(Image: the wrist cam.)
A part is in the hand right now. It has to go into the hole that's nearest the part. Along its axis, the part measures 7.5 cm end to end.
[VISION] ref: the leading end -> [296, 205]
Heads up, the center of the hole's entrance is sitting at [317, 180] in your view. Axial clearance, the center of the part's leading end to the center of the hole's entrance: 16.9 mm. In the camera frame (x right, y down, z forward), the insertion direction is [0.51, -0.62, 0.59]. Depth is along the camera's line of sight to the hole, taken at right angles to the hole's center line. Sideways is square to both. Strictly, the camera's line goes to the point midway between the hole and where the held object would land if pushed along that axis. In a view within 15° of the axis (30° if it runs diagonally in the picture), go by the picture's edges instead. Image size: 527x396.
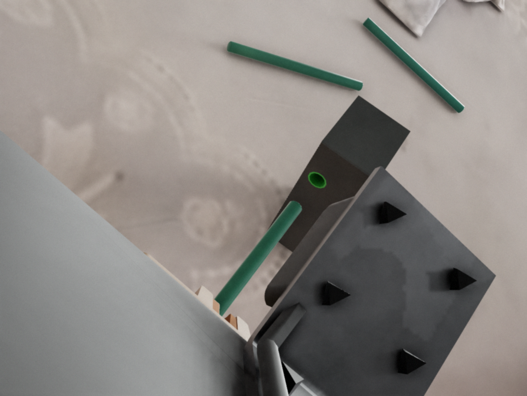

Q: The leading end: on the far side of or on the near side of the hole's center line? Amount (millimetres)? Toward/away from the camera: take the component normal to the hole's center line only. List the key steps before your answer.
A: Leading end at [296, 205], hole at [317, 180]
Gap along the axis ≈ 16.9 mm
Pushed straight in, it lands at [318, 175]
Its miss has a component of 4.4 px to the near side
Scale that way ≈ 1.85 px/mm
Offset = 4.4 / 1.85 = 2.4 mm
So: Near side, 2.4 mm
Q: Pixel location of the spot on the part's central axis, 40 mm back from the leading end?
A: [231, 290]
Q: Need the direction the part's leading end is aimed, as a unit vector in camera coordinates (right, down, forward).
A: [0.52, -0.63, 0.58]
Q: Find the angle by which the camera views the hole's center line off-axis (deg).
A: 49°
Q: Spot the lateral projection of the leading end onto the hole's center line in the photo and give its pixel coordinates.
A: [294, 209]
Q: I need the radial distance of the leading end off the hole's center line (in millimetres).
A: 2.4 mm
